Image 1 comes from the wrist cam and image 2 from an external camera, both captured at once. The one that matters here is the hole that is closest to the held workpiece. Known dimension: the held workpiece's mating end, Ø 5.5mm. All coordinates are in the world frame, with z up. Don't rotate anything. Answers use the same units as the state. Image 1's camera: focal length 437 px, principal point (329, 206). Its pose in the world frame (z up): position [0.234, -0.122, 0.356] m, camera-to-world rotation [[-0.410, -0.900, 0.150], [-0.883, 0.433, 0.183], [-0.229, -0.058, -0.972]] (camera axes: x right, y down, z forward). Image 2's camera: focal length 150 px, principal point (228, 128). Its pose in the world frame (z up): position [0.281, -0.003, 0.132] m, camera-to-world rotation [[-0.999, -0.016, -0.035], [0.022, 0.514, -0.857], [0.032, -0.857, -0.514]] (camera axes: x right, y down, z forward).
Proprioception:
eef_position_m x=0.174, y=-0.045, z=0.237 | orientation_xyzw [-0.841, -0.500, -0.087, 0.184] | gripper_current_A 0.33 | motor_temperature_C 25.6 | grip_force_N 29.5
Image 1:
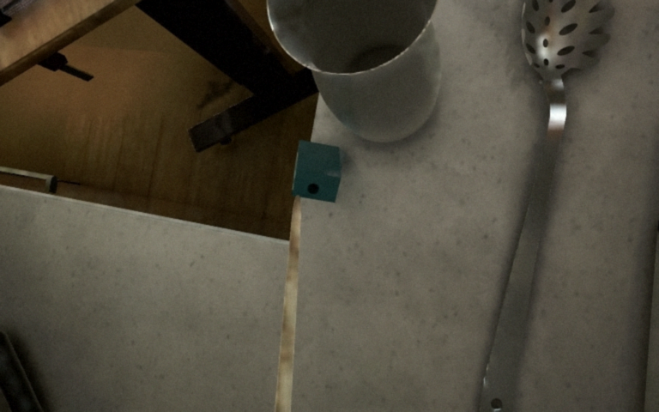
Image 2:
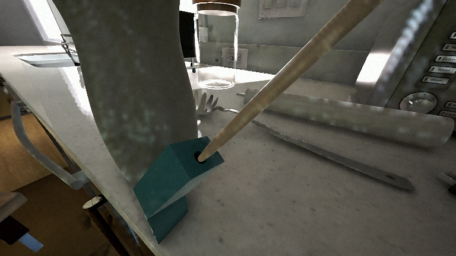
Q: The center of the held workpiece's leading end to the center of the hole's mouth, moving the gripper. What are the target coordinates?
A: x=0.175, y=-0.055, z=0.230
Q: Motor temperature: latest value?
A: 25.6 C
